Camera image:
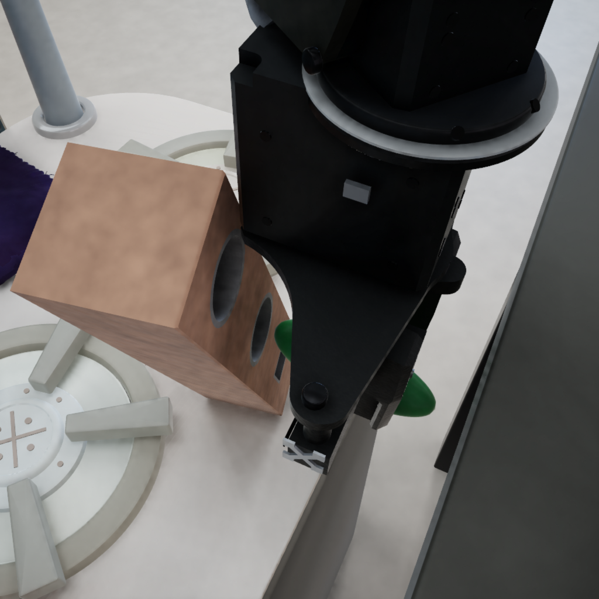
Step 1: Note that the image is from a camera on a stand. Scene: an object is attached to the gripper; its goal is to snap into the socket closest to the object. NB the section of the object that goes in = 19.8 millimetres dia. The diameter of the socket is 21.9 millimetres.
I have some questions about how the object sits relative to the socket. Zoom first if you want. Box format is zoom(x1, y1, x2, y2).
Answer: zoom(190, 210, 480, 500)
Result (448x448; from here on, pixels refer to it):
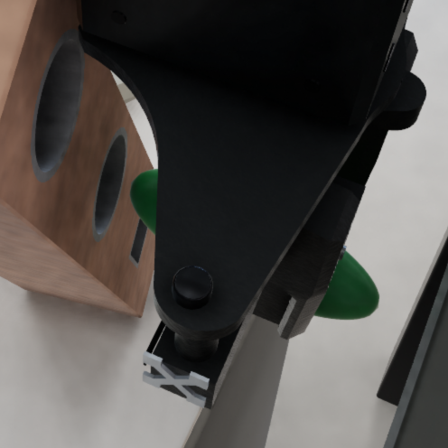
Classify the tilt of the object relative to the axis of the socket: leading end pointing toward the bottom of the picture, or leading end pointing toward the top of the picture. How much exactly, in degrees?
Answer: up, 14°
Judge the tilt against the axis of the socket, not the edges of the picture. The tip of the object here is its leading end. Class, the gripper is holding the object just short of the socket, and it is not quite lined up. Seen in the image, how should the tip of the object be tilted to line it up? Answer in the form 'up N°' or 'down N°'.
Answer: down 14°
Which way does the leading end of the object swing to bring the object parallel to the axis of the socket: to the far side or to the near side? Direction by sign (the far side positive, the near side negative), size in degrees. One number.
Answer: 4
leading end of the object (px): (131, 182)
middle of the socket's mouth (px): (110, 184)
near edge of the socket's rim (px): (99, 182)
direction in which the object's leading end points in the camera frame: [-0.89, -0.45, 0.10]
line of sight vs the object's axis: 83°
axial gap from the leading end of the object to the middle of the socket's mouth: 4 mm
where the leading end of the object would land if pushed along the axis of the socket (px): (111, 177)
